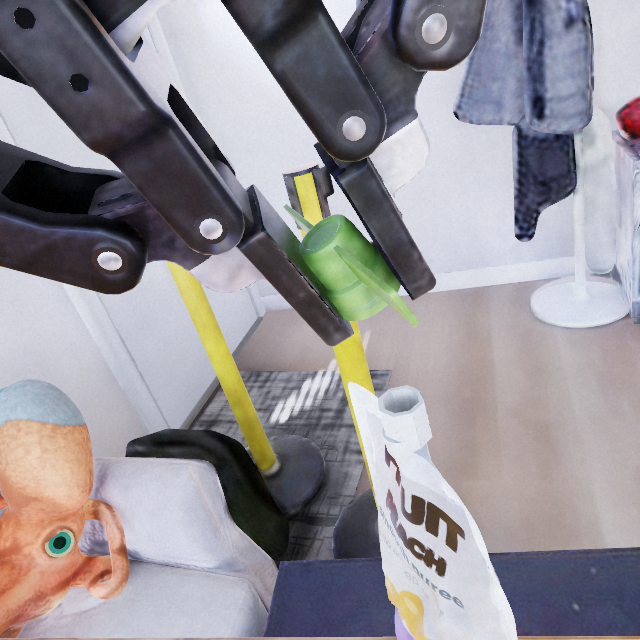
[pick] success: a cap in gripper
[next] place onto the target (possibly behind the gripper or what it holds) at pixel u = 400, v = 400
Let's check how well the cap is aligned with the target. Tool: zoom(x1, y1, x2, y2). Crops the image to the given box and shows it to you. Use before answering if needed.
zoom(220, 180, 540, 500)
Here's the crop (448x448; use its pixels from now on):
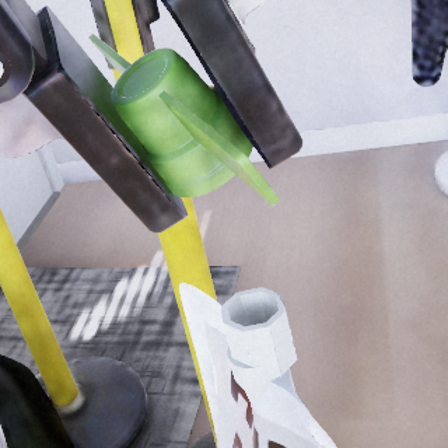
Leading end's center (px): (210, 157)
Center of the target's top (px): (252, 308)
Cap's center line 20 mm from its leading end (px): (140, 75)
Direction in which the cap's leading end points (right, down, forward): [0.60, 0.61, 0.52]
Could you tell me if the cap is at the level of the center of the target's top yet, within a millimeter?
No
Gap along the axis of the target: 0.0303 m
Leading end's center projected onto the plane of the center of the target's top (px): (245, 295)
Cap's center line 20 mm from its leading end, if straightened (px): (182, 46)
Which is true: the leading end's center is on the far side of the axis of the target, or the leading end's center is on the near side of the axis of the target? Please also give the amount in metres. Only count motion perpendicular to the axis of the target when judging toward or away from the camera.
Far side, 0.0042 m
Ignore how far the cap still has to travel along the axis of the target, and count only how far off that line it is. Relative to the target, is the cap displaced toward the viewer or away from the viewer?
Away from the viewer
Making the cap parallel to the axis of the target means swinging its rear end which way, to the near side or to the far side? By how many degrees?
Far side, 10 deg
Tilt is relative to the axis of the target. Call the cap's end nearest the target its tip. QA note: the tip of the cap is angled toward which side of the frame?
Right
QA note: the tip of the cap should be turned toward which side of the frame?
Left
